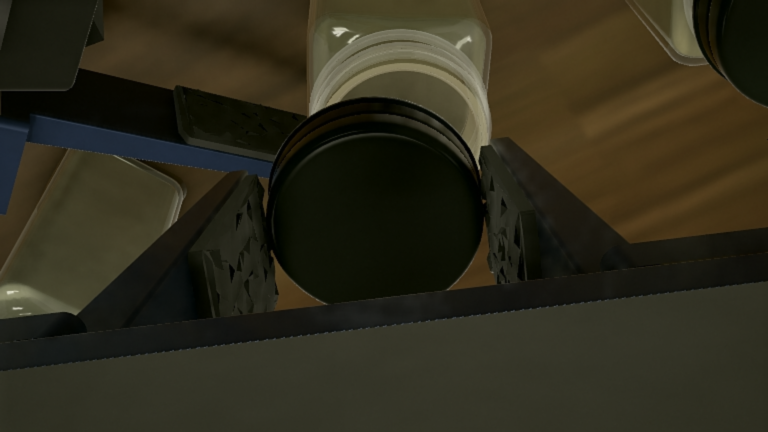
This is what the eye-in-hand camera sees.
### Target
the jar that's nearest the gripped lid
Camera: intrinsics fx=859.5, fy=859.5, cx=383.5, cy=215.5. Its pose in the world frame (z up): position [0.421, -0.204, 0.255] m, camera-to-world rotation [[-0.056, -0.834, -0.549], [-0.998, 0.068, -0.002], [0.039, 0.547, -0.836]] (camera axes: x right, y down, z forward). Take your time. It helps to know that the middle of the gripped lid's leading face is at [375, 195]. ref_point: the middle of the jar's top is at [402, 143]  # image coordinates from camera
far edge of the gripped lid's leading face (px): [383, 284]
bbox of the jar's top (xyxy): [314, 61, 489, 215]
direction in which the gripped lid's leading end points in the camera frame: [-0.01, -0.47, 0.88]
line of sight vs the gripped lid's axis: 27°
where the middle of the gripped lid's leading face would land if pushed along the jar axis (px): [373, 164]
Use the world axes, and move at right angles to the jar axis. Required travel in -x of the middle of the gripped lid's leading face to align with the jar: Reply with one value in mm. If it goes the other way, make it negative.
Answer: -4.5
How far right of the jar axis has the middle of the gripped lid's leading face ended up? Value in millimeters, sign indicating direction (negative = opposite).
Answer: -6.3
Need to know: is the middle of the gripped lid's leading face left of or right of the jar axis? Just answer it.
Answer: left
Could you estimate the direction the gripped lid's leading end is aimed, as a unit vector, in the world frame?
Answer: [-0.09, -0.02, -1.00]
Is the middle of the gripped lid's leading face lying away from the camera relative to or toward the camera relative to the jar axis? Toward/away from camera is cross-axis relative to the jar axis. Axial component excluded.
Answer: away
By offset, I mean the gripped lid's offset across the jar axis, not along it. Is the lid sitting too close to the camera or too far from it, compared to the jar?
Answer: Too far
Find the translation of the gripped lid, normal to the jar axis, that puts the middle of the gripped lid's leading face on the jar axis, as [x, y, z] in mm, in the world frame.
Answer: [4.5, -6.2, 0.0]
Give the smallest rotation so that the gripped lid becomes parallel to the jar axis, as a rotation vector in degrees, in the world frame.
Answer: [1, -5, 0]
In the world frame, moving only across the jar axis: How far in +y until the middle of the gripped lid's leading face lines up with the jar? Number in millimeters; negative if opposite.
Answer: -6.2
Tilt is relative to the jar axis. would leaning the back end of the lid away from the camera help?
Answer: yes
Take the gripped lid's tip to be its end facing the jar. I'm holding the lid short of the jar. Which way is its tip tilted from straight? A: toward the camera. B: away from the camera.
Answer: B
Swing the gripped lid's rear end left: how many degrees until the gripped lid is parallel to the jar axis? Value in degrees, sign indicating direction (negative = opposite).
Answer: -1
